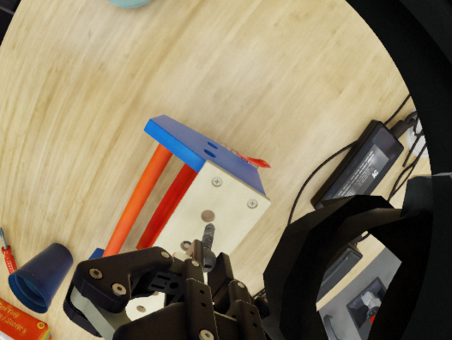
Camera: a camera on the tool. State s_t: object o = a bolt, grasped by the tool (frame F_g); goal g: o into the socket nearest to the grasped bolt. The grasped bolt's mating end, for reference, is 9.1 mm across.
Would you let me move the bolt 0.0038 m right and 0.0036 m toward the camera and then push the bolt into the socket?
No. That move goes the wrong way. Tilt the bolt's tail end 2° right and 7° toward the camera, pivoting on its leading end. Shift the bolt 0.0038 m left and 0.0036 m toward the camera. Then push it straight in.
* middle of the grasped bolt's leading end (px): (210, 225)
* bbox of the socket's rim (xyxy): [201, 210, 214, 222]
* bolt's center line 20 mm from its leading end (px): (207, 239)
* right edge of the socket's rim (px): (214, 217)
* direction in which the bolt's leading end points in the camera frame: [0.10, -0.44, 0.89]
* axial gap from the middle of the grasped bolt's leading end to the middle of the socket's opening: 0.0098 m
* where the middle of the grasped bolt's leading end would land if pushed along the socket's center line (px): (211, 220)
